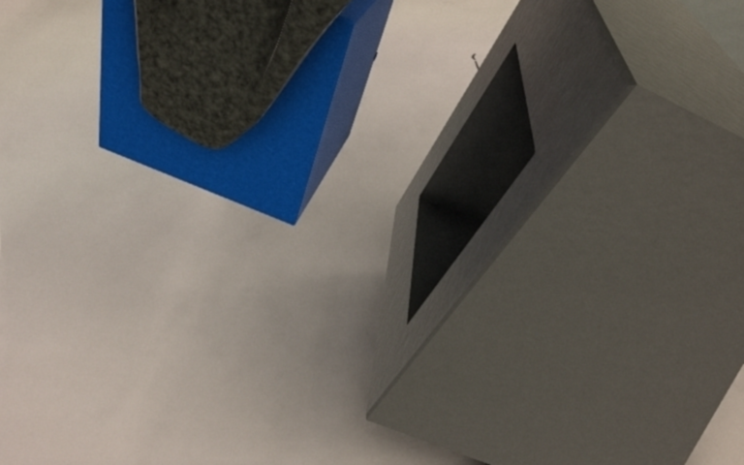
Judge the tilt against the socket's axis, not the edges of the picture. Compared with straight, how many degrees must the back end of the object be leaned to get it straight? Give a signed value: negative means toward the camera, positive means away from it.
-9.8°

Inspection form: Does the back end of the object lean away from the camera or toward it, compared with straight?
The back end leans 9.8° away from the camera.

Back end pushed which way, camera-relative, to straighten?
Toward the camera.

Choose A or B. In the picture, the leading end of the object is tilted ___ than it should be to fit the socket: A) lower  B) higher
B

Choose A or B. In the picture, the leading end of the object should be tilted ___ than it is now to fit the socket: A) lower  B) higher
A

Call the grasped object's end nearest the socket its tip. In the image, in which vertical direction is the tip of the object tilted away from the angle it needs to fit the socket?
Up

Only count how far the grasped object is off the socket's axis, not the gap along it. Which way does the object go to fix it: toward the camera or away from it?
Toward the camera, 8.9 mm.

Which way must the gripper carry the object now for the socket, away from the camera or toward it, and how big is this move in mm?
Toward the camera, 8.9 mm.

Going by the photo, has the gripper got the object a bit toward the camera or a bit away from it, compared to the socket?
A bit away from the camera, 8.9 mm.

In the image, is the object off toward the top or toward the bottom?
Top

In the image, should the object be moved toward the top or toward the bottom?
Bottom
